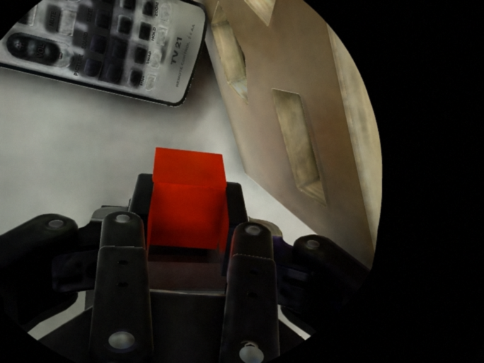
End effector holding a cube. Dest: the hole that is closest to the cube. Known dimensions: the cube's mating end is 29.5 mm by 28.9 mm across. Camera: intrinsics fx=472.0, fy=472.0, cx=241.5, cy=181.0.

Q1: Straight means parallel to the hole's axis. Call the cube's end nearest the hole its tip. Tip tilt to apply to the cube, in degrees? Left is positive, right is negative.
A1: -2°

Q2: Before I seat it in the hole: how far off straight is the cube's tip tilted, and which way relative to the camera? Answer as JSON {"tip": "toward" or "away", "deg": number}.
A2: {"tip": "away", "deg": 17}

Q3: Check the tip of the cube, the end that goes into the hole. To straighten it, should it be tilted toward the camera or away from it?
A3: Toward the camera

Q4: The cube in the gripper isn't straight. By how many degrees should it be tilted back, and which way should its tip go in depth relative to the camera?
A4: 17°, tip toward the camera

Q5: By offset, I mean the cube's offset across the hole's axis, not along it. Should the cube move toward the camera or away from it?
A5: toward

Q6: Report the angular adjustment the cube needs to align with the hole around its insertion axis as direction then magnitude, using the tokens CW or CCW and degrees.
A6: CCW 4

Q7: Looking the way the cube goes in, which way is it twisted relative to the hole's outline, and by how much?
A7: Clockwise, 4°

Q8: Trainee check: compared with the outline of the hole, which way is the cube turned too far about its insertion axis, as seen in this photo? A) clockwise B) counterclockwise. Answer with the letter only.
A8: A
